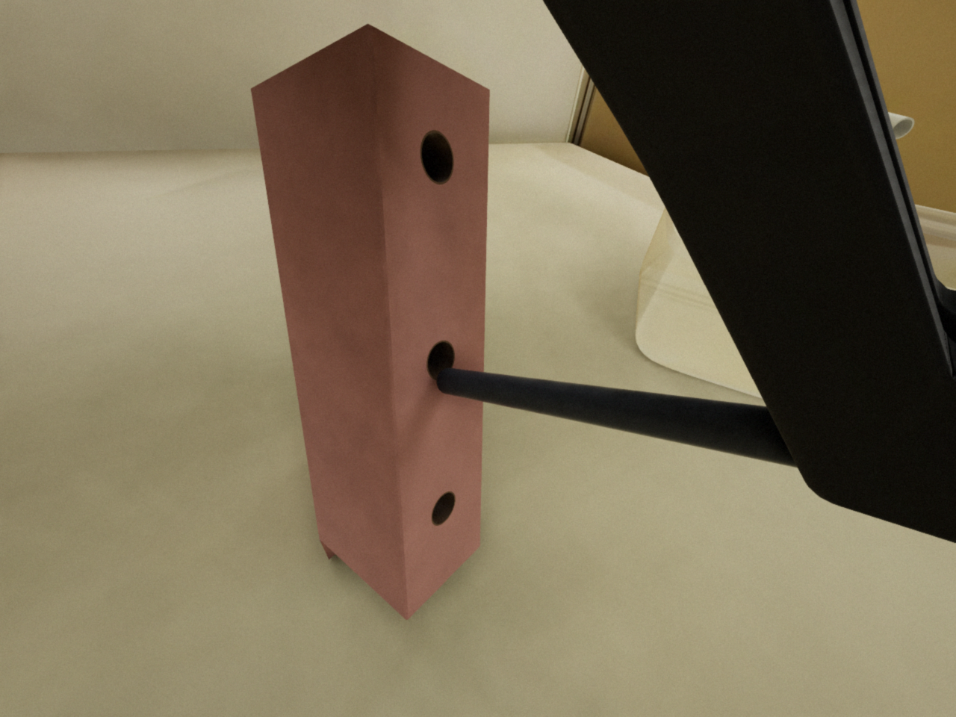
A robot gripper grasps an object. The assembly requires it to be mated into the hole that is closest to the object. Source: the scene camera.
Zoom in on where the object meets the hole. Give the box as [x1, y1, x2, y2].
[370, 250, 570, 450]
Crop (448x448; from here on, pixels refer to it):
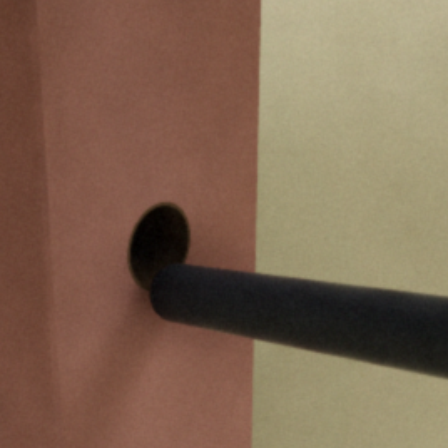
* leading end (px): (171, 292)
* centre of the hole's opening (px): (160, 246)
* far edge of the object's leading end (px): (193, 297)
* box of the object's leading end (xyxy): [147, 262, 194, 321]
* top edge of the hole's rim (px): (172, 206)
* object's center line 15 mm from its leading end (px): (283, 310)
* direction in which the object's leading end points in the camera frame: [-0.67, -0.06, 0.74]
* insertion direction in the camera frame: [-0.79, -0.20, 0.58]
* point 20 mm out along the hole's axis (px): (337, 296)
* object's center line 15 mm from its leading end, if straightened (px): (302, 334)
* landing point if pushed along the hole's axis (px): (153, 286)

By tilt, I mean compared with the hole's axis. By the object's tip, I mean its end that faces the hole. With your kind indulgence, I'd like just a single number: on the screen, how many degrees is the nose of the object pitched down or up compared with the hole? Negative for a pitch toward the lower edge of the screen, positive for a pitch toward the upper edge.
-6°

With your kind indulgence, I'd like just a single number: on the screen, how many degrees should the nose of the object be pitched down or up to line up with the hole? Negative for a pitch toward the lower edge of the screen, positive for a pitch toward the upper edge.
+6°

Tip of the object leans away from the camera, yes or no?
Yes

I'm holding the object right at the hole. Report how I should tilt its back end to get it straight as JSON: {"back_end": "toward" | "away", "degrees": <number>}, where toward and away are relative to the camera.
{"back_end": "away", "degrees": 13}
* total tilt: 14°
